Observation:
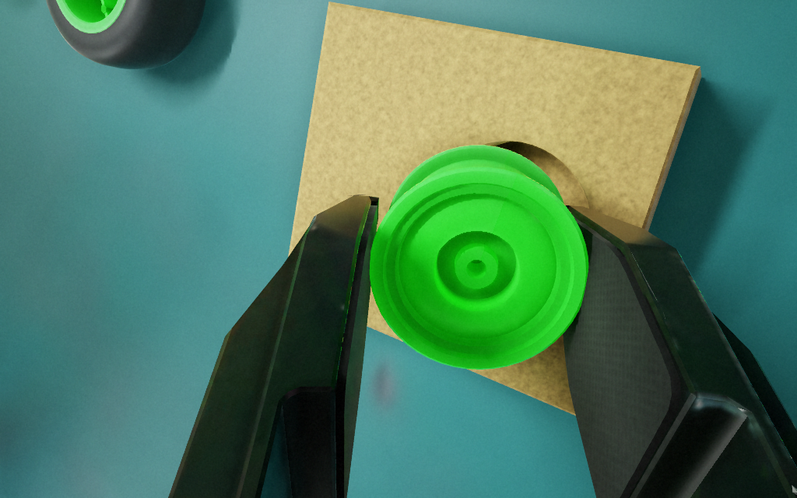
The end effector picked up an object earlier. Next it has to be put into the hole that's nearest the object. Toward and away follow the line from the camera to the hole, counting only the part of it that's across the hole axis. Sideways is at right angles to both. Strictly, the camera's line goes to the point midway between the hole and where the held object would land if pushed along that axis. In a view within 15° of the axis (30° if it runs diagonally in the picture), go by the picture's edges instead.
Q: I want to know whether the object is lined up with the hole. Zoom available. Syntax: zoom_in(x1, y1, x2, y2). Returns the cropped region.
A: zoom_in(340, 30, 660, 350)
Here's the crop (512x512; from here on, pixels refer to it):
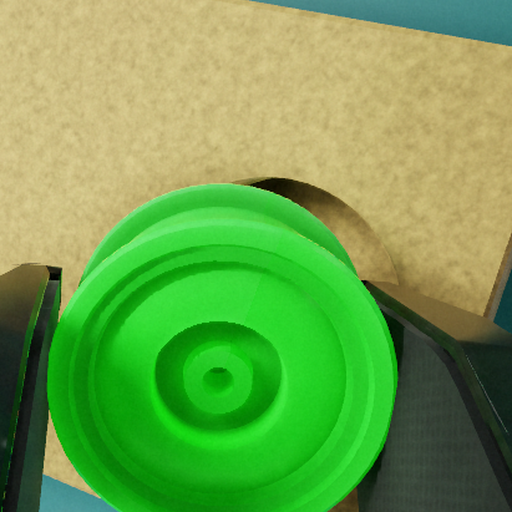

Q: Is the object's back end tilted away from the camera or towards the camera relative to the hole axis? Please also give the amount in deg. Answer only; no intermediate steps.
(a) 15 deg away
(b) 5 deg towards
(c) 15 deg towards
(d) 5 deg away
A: c

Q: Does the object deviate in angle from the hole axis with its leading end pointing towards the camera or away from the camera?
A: away

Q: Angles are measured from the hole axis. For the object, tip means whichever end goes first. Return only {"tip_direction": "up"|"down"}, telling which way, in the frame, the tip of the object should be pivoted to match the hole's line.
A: {"tip_direction": "down"}

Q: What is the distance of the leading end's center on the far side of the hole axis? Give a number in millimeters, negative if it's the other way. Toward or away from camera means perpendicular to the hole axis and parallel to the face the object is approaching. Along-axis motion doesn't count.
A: 1.4

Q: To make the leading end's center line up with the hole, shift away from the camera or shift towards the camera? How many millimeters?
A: towards, 1.4 mm

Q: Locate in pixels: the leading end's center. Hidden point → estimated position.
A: [216, 327]

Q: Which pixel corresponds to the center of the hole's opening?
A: [262, 313]

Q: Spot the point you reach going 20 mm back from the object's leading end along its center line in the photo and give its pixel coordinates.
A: [218, 390]

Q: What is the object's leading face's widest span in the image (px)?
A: 291 px

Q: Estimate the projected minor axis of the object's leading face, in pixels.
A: 274 px

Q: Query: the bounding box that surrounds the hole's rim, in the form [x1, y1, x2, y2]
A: [140, 177, 402, 444]

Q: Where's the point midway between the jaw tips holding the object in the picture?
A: [211, 290]

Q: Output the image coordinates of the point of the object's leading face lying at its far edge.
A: [94, 391]

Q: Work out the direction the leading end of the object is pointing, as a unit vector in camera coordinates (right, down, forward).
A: [0.12, -0.33, 0.94]

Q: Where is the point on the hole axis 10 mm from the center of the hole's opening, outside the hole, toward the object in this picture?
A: [237, 325]

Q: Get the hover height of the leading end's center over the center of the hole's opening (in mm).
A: 12.8 mm

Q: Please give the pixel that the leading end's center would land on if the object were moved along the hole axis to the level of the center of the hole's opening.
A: [251, 312]
